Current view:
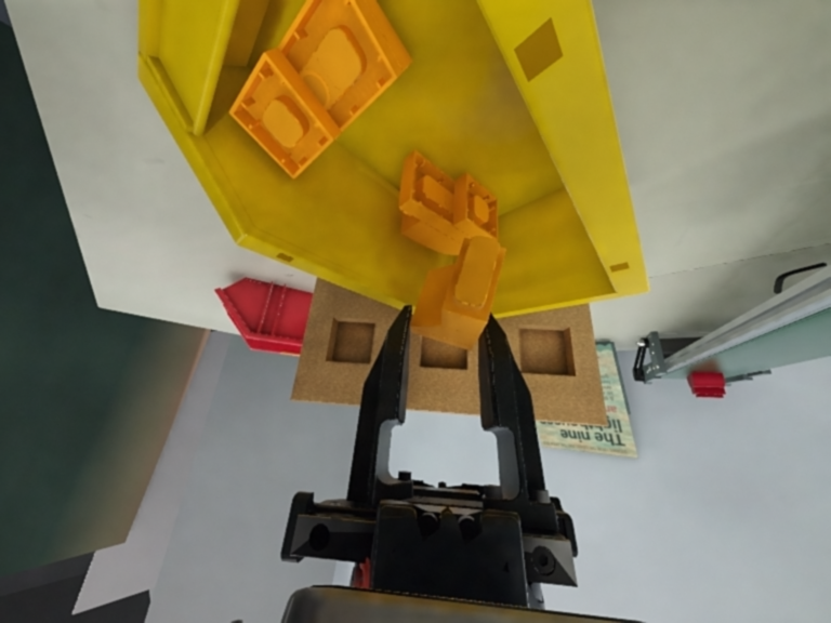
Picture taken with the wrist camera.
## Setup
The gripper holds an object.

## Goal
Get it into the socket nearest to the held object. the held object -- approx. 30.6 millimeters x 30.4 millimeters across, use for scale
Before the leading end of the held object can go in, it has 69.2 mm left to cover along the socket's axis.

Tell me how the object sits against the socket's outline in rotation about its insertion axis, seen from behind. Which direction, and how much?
Clockwise, 14 degrees
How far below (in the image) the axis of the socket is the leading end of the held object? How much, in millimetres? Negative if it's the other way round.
-1.1
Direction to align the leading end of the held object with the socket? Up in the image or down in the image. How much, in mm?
Down, 1.1 mm
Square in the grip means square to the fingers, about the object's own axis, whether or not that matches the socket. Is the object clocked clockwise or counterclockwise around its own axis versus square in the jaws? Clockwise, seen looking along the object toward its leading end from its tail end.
Clockwise
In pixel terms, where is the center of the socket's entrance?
(443, 344)
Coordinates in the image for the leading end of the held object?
(449, 313)
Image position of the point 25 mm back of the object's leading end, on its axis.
(451, 294)
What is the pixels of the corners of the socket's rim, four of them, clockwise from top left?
(421, 320), (468, 322), (467, 369), (418, 366)
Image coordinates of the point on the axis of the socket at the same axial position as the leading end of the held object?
(442, 316)
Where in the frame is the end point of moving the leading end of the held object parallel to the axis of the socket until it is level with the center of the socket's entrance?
(448, 342)
